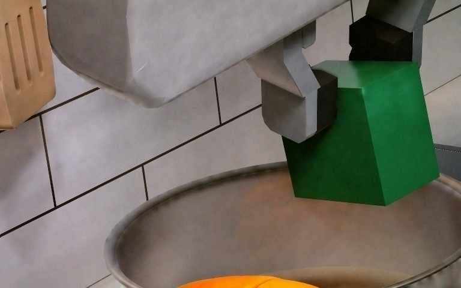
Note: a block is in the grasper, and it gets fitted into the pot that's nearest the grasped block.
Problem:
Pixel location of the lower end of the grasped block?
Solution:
(366, 187)
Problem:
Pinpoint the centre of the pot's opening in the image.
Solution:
(292, 225)
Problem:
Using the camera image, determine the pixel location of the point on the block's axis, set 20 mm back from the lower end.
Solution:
(354, 126)
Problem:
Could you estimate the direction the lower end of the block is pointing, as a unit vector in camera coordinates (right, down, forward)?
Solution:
[0.22, 0.94, 0.26]
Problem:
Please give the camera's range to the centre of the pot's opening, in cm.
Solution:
54.1 cm
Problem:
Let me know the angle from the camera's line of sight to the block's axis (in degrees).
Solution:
72.6
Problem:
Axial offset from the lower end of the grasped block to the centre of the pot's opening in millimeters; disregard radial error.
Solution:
12.4 mm
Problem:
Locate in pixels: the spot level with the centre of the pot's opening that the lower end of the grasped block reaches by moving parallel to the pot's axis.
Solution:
(370, 223)
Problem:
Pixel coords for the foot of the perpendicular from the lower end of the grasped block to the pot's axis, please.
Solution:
(288, 189)
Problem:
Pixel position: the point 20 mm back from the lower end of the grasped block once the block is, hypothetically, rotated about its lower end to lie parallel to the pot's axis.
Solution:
(360, 126)
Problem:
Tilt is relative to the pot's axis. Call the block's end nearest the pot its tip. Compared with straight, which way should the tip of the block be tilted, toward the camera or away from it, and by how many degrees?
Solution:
Away from the camera, 3.9°
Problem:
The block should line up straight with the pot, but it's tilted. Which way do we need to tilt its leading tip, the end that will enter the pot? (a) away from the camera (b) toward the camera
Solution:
a
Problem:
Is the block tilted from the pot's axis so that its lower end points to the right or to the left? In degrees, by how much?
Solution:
5.9 degrees right
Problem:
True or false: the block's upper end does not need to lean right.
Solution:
false
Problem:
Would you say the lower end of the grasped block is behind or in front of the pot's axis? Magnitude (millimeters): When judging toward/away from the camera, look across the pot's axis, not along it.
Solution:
4.8 mm in front
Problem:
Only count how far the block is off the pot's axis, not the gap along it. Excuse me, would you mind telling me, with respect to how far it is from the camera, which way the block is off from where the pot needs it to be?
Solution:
Too near the camera
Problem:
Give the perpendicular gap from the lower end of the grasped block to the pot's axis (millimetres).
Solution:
24.8
